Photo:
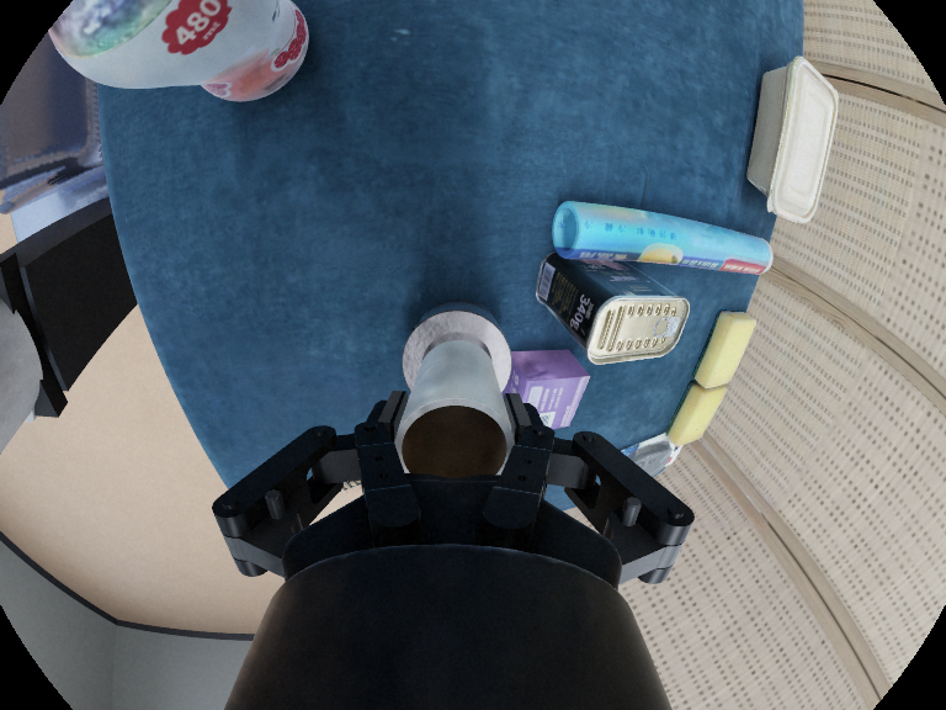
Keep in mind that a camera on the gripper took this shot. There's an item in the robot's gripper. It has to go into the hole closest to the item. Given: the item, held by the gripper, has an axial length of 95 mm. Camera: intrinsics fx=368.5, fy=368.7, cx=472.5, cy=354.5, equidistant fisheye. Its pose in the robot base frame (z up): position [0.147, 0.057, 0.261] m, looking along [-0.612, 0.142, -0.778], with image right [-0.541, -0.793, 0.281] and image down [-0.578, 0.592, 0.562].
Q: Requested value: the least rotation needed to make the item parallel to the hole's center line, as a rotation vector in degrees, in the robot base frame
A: [0, -1, 0]

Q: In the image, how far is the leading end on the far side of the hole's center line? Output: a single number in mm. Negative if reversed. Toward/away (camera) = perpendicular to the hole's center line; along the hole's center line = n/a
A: -3

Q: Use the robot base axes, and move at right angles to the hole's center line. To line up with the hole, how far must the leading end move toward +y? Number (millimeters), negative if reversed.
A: 2

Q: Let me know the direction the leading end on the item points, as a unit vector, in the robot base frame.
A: [-0.42, 0.01, -0.91]

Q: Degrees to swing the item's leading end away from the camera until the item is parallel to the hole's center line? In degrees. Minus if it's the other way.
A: -1
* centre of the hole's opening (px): [456, 365]
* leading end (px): [456, 375]
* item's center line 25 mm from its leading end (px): [456, 389]
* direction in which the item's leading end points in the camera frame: [-0.03, -0.26, 0.97]

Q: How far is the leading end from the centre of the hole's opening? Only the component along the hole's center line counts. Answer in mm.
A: Unclear from this far: about 15 to 43 mm. A closer look would help.
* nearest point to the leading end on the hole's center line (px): [456, 380]
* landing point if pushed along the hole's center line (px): [457, 360]
